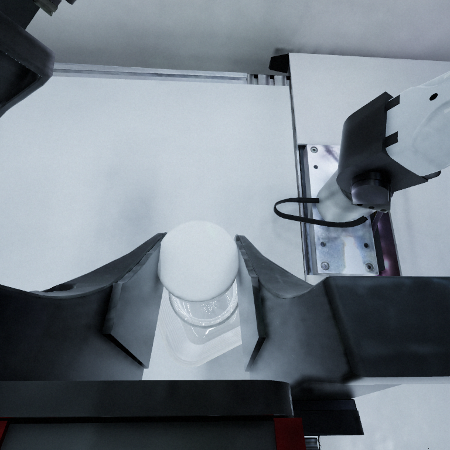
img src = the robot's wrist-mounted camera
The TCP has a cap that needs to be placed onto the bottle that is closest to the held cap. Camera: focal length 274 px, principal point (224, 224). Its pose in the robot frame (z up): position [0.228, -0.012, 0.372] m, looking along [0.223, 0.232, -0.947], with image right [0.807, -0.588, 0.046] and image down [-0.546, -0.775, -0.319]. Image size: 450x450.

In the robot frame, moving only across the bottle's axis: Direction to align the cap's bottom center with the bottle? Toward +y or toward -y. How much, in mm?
10 mm -y
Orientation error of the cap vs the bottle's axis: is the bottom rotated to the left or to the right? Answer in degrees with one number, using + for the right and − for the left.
0
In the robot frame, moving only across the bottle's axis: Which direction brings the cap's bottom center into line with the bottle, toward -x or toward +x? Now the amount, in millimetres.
4 mm -x
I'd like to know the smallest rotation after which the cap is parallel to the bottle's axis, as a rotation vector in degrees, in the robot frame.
[1, 0, 0]
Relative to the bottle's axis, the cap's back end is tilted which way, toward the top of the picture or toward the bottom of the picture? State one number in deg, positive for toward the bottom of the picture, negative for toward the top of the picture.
-1
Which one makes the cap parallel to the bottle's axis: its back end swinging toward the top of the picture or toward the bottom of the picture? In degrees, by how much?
1 degree down
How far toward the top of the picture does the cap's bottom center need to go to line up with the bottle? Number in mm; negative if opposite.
-11
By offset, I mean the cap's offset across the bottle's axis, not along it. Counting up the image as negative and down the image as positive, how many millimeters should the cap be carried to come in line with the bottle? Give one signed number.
+11 mm
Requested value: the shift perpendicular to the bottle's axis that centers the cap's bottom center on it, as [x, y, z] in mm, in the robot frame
[-3.9, -10.4, 0.0]
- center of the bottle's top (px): (205, 287)
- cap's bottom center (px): (199, 263)
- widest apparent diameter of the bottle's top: 70 px
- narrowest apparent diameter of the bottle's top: 68 px
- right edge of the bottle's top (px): (239, 287)
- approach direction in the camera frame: [-0.05, 0.32, 0.95]
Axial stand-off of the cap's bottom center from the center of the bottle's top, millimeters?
Can't tell exactly from nearly end-on: roughly 4 to 19 mm. A look from the side would help.
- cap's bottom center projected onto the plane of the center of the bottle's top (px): (199, 266)
